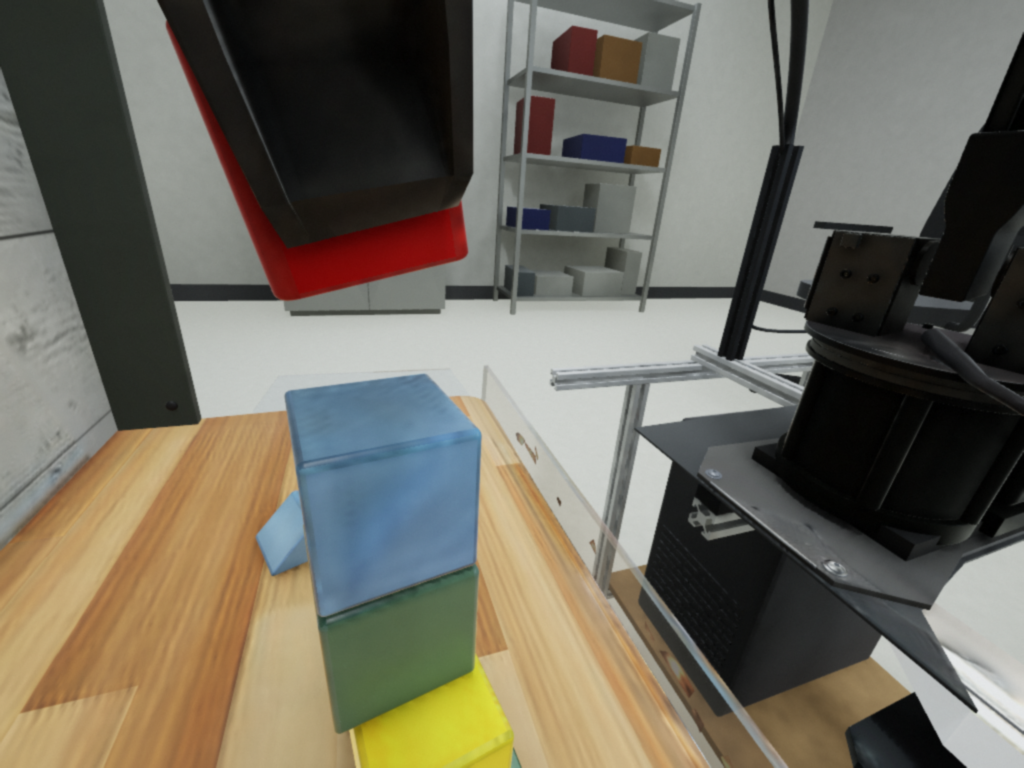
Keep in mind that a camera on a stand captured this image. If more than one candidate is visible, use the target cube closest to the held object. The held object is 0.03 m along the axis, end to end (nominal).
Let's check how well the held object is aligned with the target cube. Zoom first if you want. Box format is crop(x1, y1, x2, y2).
crop(180, 200, 610, 630)
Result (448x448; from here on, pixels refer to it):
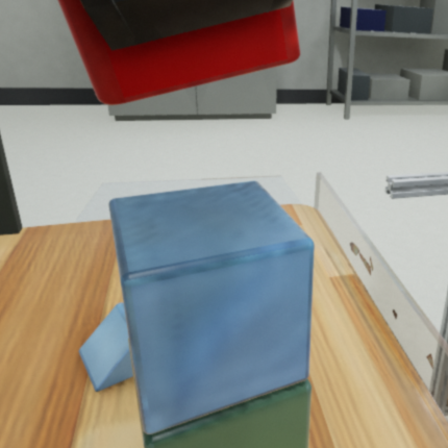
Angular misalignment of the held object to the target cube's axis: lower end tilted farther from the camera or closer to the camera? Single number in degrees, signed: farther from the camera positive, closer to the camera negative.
7.6
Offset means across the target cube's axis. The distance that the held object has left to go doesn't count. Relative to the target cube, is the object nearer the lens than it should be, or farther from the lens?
Farther
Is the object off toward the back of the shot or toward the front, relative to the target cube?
Toward the back
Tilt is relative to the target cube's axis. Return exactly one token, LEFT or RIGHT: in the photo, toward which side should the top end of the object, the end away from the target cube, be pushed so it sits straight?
RIGHT
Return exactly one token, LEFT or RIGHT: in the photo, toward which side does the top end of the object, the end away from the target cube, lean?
LEFT
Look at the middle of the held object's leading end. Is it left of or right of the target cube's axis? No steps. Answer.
left
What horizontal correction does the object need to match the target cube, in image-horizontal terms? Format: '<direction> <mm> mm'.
right 0.9 mm
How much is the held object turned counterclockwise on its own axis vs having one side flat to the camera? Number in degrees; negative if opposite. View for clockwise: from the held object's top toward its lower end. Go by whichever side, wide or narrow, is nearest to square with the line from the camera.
8.3
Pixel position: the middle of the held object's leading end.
(189, 59)
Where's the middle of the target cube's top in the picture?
(205, 217)
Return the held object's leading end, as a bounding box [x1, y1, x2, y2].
[89, 26, 307, 111]
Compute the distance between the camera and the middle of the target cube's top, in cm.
8.2 cm
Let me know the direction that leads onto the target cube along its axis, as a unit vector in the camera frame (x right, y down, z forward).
[-0.07, 0.92, 0.39]
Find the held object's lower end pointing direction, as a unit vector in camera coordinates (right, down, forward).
[0.08, 0.83, 0.55]
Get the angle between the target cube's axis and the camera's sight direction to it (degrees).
64.0 degrees
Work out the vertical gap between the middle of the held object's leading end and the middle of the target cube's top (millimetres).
25.4 mm
